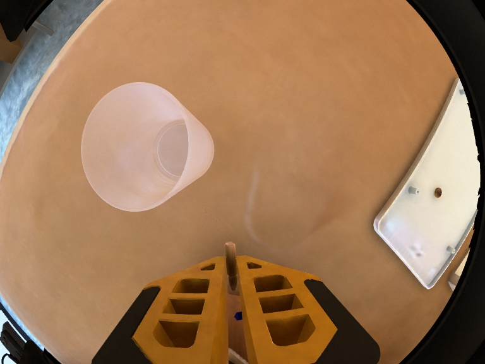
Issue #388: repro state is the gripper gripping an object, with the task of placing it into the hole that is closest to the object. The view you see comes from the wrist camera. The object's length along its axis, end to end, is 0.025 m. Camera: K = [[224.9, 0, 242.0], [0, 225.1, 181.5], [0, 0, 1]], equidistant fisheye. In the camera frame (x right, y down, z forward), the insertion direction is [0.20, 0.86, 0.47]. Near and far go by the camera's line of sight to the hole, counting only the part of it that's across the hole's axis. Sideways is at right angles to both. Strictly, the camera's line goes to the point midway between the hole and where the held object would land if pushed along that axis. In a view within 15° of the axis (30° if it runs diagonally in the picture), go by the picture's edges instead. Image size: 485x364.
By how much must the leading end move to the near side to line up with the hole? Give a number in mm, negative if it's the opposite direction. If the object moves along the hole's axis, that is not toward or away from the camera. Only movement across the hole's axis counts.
2.5
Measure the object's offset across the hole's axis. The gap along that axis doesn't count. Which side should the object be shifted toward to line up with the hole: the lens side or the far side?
the lens side
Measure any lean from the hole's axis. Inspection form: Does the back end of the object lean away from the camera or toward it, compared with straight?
The back end leans 10.9° away from the camera.
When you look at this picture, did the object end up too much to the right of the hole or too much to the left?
right
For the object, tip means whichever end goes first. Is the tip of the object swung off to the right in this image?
No.
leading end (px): (233, 289)
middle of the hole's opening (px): (239, 315)
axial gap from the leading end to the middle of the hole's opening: 20.7 mm
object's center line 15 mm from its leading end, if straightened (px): (225, 270)
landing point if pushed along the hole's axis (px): (242, 310)
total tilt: 17.1°
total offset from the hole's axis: 3.8 mm
